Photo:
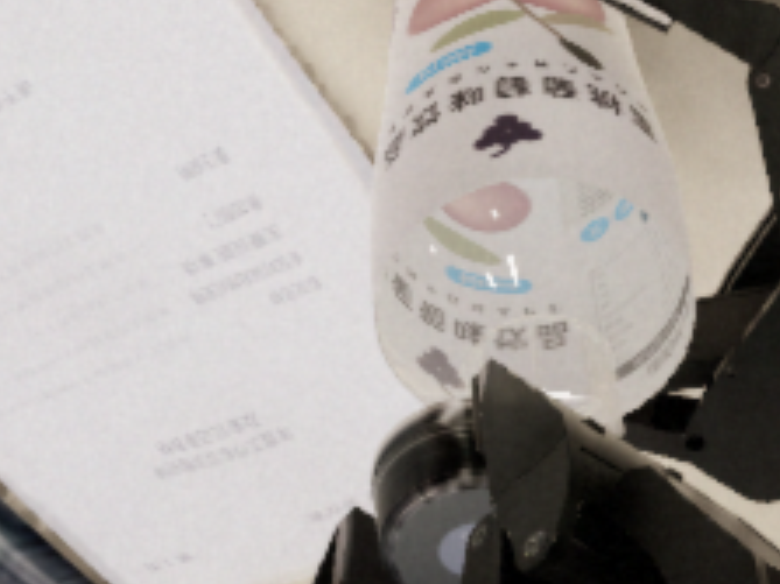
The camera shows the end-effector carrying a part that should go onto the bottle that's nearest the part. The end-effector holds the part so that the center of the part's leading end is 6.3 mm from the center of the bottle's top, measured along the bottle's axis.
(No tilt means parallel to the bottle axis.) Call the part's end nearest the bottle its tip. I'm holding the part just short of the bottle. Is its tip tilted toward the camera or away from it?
Away from the camera.
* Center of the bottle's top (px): (548,444)
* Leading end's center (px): (465,472)
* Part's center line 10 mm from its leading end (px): (470,509)
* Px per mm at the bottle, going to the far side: 4.1
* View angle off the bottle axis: 45°
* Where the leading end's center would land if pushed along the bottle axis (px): (465,446)
